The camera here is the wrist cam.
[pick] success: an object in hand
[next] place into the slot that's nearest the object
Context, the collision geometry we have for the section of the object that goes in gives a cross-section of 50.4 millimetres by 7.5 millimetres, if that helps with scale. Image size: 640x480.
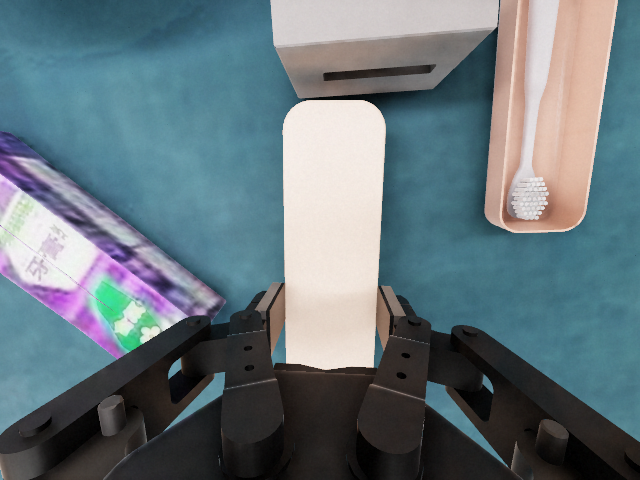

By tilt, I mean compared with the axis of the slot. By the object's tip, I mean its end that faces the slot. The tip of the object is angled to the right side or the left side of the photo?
It is angled to the right side.
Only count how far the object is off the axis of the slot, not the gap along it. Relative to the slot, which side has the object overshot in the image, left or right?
Left
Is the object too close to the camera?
Yes.
